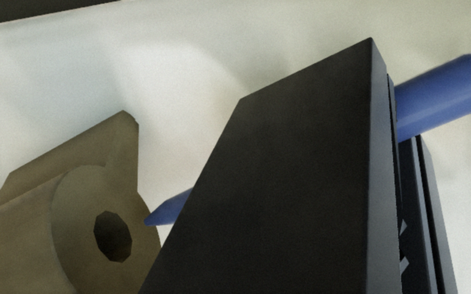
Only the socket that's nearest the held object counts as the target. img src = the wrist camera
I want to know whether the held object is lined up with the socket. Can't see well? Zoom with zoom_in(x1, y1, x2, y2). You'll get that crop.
zoom_in(60, 134, 220, 294)
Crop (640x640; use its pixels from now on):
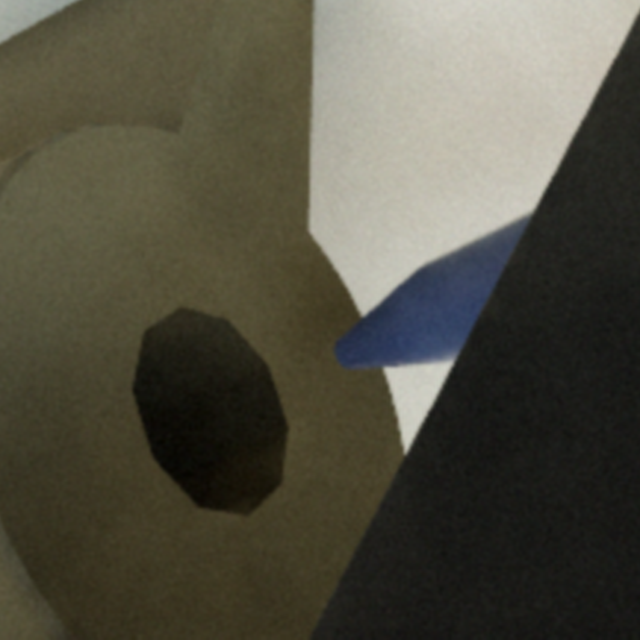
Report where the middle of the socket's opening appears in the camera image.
(214, 409)
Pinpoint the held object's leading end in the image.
(345, 353)
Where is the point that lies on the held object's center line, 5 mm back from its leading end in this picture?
(410, 325)
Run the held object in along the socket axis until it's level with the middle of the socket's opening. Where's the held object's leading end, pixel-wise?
(274, 384)
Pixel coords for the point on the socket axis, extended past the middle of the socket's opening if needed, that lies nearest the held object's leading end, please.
(288, 377)
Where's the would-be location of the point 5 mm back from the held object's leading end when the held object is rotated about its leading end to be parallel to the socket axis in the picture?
(413, 324)
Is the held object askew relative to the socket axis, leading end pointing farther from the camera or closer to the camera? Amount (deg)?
3.8° farther
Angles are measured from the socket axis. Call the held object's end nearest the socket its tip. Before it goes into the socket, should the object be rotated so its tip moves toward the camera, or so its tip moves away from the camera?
It should be rotated so its tip moves toward the camera.
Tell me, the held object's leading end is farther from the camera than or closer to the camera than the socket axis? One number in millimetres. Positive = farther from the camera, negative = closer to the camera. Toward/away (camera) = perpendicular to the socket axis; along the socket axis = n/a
6.0
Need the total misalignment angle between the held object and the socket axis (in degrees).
3.8
